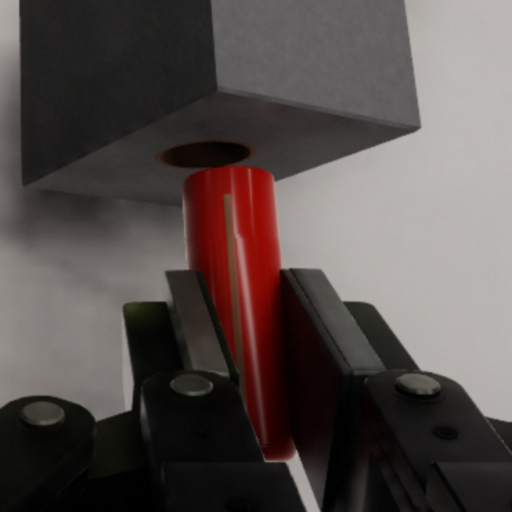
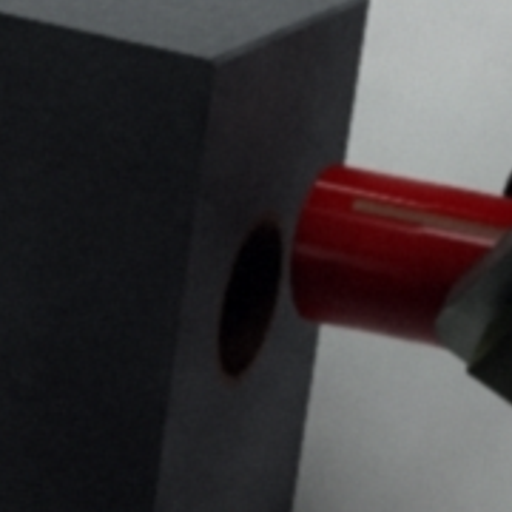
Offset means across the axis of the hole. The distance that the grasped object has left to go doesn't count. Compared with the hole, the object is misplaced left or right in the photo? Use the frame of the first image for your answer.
Right
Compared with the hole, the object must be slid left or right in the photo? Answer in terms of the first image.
Left
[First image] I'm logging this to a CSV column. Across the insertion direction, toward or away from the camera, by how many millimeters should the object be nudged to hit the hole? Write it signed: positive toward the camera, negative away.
-7
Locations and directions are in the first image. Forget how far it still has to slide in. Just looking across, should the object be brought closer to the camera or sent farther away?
farther away
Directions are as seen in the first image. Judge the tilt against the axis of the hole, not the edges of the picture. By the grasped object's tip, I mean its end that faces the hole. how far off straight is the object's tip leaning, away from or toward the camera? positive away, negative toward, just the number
+4°
